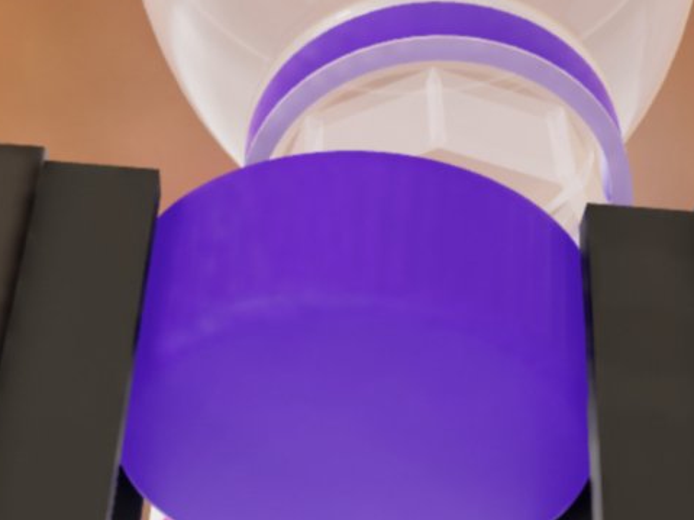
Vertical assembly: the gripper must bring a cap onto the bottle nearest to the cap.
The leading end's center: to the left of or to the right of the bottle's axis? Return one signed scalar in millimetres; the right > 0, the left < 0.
-5.9
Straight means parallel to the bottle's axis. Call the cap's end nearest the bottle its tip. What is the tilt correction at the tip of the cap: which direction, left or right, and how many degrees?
Left, 3°
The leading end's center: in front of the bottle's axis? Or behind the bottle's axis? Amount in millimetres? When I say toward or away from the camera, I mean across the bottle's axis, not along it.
3.6 mm in front
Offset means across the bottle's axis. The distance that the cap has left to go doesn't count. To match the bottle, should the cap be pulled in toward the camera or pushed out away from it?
Pushed out
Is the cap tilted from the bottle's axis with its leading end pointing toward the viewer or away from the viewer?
toward
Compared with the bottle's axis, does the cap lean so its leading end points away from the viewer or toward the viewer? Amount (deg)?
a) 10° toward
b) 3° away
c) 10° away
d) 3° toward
a
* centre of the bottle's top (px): x=441, y=280
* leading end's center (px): x=360, y=309
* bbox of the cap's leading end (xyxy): [126, 147, 594, 442]
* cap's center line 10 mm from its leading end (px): x=354, y=433
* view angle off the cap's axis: 52°
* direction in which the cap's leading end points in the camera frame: [0.03, -0.67, 0.74]
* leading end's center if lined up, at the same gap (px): x=446, y=345
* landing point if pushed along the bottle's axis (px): x=360, y=246
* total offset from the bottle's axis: 6.9 mm
